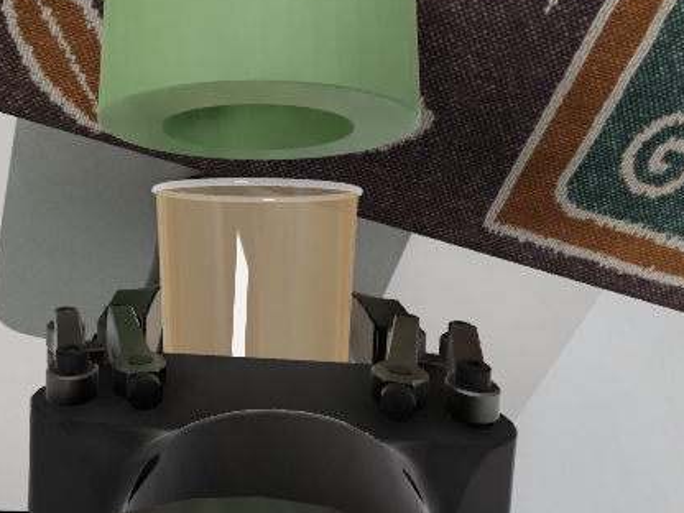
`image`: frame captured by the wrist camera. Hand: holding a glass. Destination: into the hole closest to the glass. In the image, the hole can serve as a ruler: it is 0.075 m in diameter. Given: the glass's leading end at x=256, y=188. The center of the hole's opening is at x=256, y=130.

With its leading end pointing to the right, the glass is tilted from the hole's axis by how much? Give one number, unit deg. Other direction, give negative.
0
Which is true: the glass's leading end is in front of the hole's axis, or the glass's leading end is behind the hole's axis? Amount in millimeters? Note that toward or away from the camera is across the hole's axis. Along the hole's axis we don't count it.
Hard to tell from this view: probably between 31.0 mm in front and 19.0 mm in front. A closer look or another angle would help.
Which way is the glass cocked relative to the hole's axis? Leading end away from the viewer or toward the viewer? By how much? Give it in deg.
toward, 3°
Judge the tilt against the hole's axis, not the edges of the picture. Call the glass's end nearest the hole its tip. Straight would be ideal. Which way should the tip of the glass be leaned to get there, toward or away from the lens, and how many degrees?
Away from the lens, 3°
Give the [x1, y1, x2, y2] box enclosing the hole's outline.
[160, 103, 354, 150]
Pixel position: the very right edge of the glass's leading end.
x=361, y=189
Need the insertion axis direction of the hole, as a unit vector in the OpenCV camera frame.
[0.02, -0.98, 0.19]
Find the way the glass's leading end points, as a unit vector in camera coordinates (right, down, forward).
[0.02, -0.99, 0.14]
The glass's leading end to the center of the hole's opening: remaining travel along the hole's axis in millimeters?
26.4 mm
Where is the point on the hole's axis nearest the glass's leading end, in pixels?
x=256, y=197
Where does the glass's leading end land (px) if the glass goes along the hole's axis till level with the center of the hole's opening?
x=256, y=114
